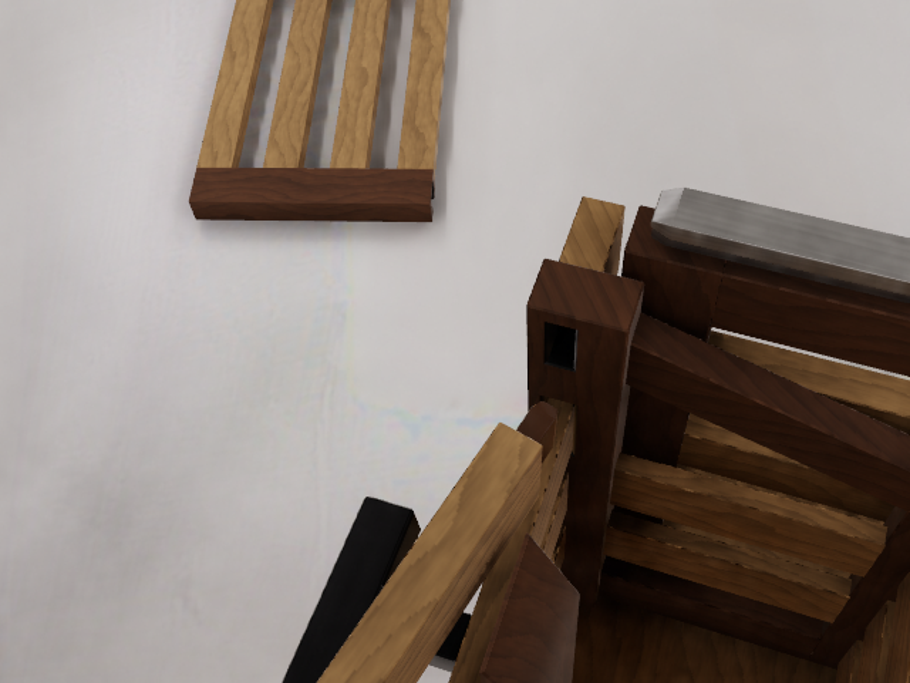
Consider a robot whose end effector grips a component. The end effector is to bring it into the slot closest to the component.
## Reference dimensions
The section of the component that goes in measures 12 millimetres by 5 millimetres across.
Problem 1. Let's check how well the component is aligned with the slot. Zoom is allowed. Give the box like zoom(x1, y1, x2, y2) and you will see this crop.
zoom(370, 183, 870, 683)
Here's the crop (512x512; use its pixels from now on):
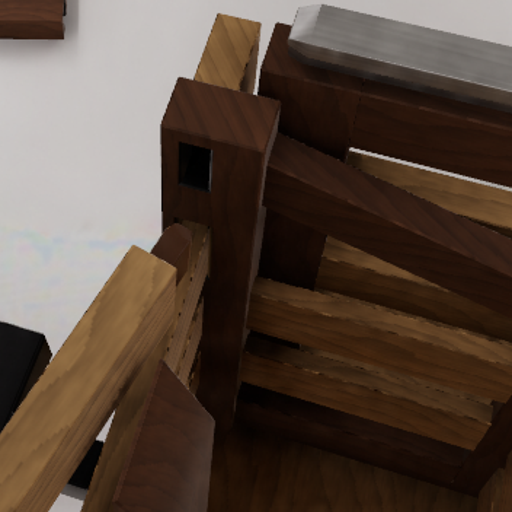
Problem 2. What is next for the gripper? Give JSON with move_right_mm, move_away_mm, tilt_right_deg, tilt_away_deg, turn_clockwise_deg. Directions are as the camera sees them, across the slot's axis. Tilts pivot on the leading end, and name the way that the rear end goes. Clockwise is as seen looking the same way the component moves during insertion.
{"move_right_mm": -2.4, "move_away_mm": 2.3, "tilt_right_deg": 14, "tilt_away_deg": -2, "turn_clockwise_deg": -1}
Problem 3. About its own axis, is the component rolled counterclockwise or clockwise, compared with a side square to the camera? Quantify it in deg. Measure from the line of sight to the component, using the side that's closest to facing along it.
counterclockwise, 13.2 deg
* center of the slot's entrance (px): x=194, y=168
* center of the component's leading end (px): x=183, y=239
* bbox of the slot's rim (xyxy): [180, 143, 210, 191]
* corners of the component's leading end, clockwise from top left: x=174, y=219, x=195, y=230, x=192, y=259, x=172, y=248
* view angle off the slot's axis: 59.2 deg
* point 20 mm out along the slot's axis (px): x=163, y=257
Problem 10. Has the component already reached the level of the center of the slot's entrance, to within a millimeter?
no
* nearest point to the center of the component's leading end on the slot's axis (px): x=169, y=240
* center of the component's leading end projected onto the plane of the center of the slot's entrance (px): x=208, y=166
